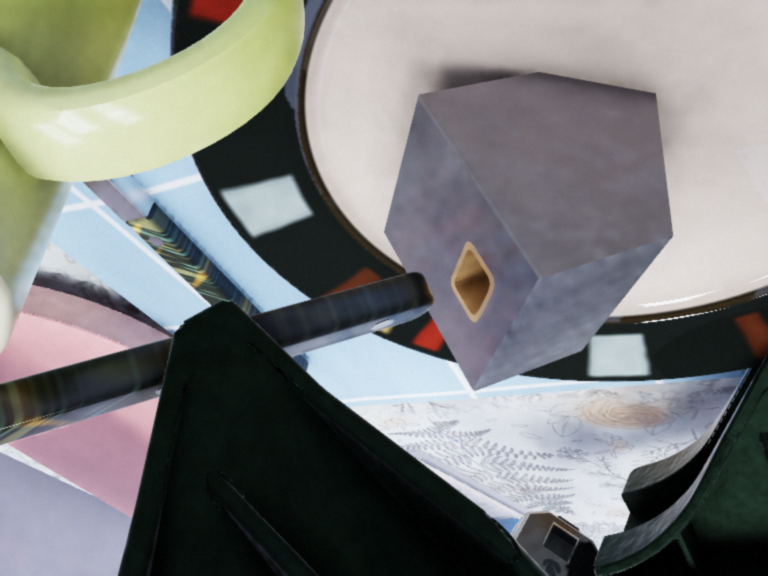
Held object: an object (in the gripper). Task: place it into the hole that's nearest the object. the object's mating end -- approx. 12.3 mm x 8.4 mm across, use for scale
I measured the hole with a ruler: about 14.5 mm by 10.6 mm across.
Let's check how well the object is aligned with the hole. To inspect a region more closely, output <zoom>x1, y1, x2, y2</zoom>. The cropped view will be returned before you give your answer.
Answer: <zoom>270, 130, 540, 400</zoom>
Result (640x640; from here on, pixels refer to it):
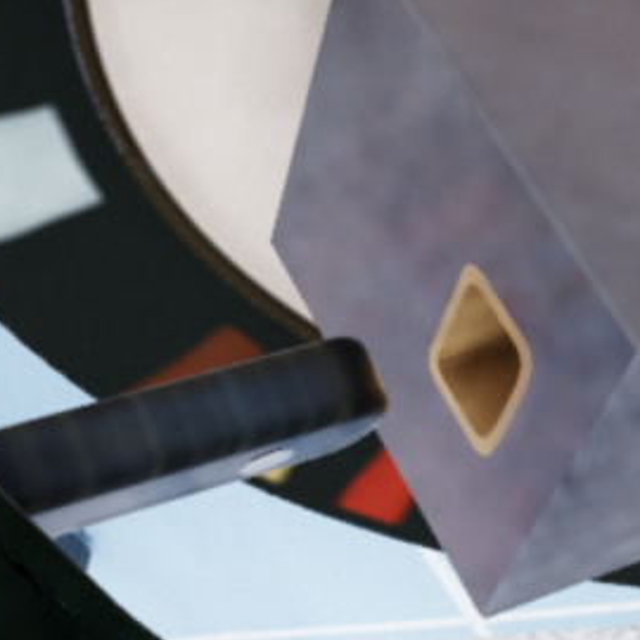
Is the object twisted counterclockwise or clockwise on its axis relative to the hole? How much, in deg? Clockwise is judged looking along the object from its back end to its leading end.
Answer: Clockwise, 13 deg
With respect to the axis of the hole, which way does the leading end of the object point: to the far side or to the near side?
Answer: Far side
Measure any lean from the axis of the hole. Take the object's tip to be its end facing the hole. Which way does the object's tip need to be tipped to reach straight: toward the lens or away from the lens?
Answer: Toward the lens, by 3°.
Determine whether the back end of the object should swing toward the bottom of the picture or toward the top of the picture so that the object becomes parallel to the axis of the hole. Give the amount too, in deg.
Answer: Down, 1 deg
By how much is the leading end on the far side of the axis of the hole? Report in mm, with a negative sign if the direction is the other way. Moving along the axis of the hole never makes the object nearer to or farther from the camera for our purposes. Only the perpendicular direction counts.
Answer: 4.5
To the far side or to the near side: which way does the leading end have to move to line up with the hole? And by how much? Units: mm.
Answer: Near side, 4.5 mm
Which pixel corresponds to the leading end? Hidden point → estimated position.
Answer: [369, 385]
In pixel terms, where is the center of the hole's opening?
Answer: [478, 363]
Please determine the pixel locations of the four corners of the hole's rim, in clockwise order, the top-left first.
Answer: [471, 275], [527, 363], [484, 448], [434, 363]
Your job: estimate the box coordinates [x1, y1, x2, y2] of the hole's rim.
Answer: [434, 275, 527, 448]
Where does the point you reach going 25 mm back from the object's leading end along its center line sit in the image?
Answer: [131, 453]
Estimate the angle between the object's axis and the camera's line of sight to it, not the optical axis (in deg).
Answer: 62 deg
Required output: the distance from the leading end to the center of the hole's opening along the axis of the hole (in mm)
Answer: 9.4 mm
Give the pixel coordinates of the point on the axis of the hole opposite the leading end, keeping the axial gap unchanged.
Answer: [392, 390]
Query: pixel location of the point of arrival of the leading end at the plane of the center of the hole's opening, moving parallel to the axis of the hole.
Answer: [453, 359]
